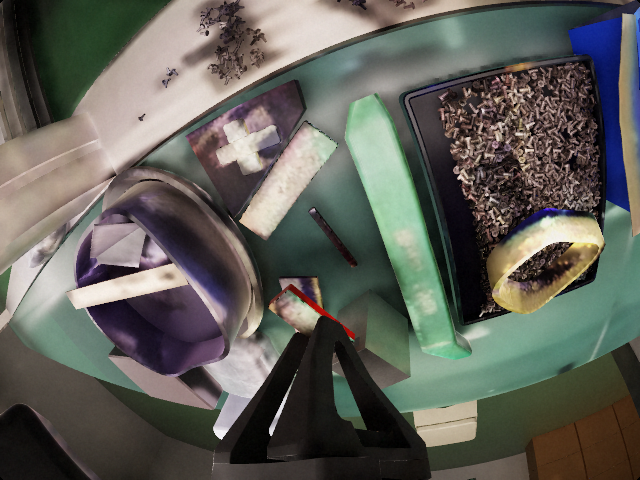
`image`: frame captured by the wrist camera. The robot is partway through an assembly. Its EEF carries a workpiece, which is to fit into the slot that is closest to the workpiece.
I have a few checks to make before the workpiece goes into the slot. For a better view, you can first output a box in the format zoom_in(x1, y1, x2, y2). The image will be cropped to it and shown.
zoom_in(270, 250, 430, 410)
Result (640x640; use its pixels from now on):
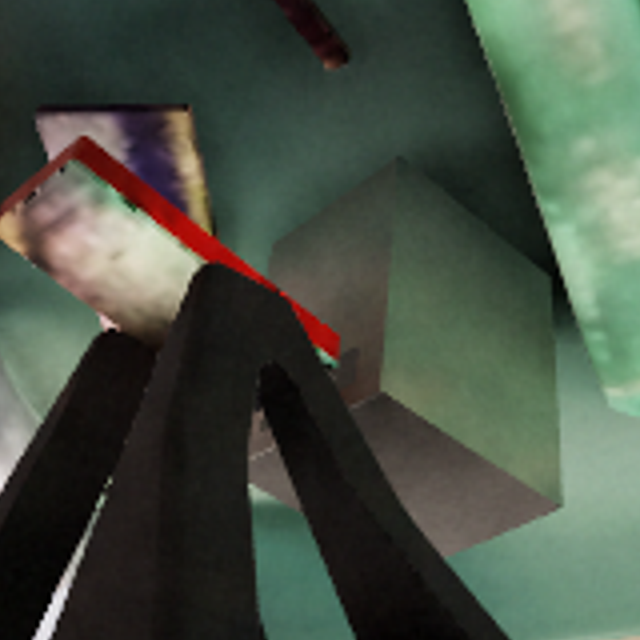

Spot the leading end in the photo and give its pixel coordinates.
(293, 379)

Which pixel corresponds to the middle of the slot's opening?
(308, 390)

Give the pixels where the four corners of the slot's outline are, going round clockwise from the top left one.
(266, 396), (359, 344), (355, 382), (259, 433)

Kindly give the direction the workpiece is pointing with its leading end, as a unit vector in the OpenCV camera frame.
[0.73, 0.65, 0.21]

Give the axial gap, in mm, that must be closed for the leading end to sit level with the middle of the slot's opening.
4 mm

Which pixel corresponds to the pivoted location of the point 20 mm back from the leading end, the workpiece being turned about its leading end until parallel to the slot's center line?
(186, 306)

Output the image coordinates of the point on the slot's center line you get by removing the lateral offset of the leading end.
(288, 376)

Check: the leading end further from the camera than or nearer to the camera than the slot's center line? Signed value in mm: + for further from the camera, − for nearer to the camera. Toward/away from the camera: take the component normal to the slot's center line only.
-2

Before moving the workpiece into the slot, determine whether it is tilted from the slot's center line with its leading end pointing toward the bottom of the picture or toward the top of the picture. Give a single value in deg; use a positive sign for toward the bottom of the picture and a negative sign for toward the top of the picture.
2

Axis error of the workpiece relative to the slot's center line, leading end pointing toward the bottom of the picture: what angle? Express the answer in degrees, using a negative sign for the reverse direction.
2

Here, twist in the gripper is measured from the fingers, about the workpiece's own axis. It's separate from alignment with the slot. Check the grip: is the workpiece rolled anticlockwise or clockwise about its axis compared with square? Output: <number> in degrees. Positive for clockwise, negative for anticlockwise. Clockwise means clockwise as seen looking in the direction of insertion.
0
